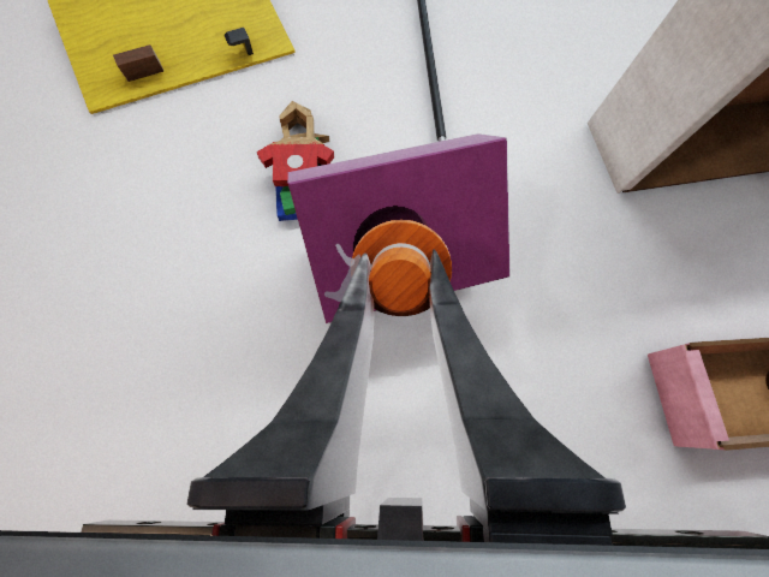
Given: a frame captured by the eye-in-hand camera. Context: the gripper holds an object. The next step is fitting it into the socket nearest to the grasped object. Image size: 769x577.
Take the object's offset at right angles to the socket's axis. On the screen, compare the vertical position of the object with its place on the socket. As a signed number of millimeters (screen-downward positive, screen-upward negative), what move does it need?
+4.6 mm
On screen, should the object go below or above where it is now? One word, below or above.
below
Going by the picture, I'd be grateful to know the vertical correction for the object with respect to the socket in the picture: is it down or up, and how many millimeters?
Down, 4.6 mm
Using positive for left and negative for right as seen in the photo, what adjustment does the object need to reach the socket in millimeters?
-6.4 mm
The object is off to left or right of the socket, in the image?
Left
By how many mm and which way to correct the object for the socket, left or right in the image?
6.4 mm right
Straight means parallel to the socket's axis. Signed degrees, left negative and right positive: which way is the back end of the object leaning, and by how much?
-16°
